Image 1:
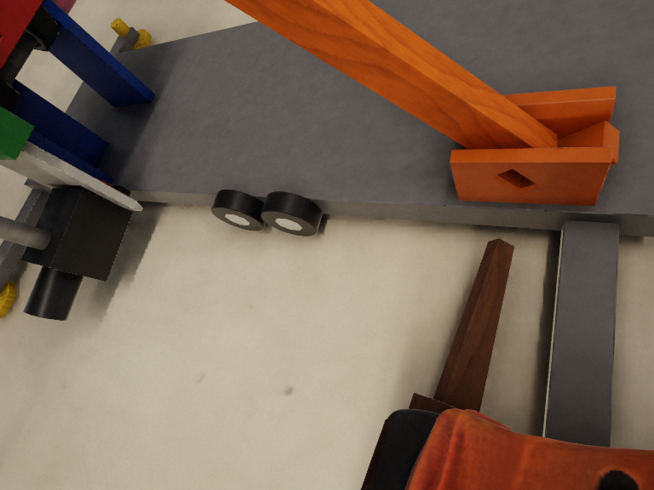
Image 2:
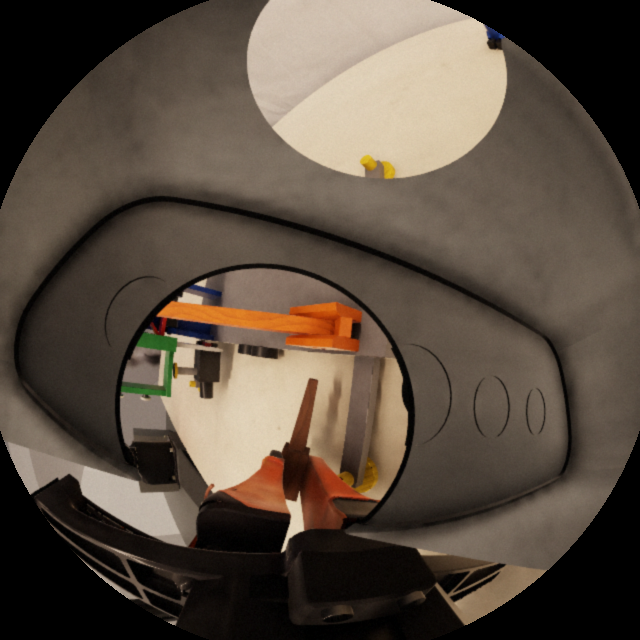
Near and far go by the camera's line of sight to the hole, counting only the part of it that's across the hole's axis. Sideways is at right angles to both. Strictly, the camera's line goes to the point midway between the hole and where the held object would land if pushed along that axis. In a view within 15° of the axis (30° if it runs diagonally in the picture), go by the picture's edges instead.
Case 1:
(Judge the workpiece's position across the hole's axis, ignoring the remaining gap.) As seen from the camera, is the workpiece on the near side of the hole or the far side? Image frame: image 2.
far
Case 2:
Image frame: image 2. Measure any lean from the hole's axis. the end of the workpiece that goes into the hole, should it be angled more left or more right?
left
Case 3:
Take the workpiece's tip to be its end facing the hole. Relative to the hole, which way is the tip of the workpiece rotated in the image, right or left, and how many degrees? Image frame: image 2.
Right, 8 degrees
